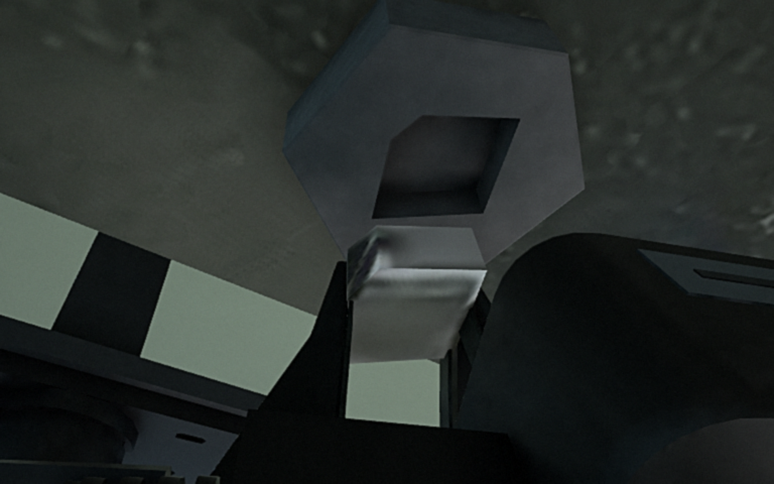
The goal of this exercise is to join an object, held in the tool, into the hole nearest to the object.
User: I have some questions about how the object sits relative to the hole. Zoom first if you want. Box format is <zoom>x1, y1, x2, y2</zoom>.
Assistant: <zoom>230, 70, 630, 470</zoom>
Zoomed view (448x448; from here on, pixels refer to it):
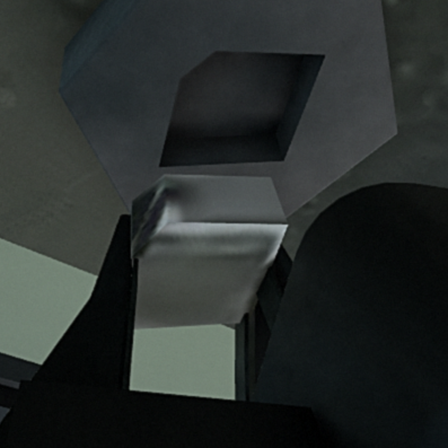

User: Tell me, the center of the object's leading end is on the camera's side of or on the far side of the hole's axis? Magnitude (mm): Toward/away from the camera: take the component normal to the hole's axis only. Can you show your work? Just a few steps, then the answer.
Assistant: Leading end at [189, 235], hole at [236, 114]
Gap along the axis ≈ 29.0 mm
Pushed straight in, it lands at [181, 162]
Its miss has a component of 37.7 px away from the camera
Scale that way ≈ 2.78 px/mm
Offset = 37.7 / 2.78 = 13.6 mm
Answer: far side, 13.6 mm

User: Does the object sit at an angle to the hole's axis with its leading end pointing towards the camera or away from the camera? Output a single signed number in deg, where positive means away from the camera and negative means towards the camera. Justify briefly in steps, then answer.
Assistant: If it were straight, the object would be seen about 47° from end-on
It's seen about 36° from end-on
Its tail end leans 47 - 36 = 11° towards the camera, so its leading end points away from the camera
Answer: 11
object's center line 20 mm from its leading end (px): [196, 286]
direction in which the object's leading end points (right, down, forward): [-0.06, -0.53, 0.84]
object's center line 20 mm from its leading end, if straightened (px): [196, 298]
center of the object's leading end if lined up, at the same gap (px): [252, 186]
